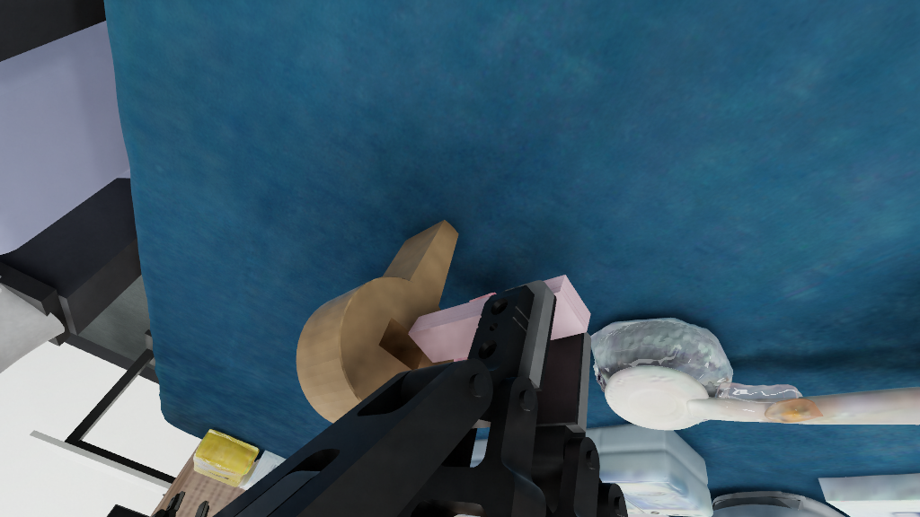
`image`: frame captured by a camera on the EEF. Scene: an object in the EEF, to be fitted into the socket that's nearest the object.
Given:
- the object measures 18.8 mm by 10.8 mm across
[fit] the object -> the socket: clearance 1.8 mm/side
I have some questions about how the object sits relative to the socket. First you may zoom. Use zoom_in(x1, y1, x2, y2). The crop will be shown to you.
zoom_in(330, 260, 510, 440)
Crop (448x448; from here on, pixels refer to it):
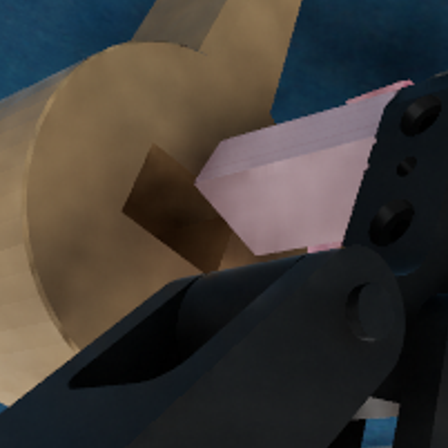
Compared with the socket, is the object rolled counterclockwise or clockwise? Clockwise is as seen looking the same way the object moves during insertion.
Clockwise
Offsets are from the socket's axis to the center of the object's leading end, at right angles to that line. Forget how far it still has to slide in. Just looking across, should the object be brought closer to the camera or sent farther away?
closer
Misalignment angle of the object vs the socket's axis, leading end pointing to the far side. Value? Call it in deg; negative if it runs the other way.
0
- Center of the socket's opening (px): (183,211)
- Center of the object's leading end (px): (238,198)
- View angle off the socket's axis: 40°
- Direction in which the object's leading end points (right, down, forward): [-0.73, 0.28, 0.62]
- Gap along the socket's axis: 2.8 mm
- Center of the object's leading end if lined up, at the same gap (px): (193,208)
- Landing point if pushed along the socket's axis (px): (228,201)
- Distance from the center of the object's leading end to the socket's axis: 11.0 mm
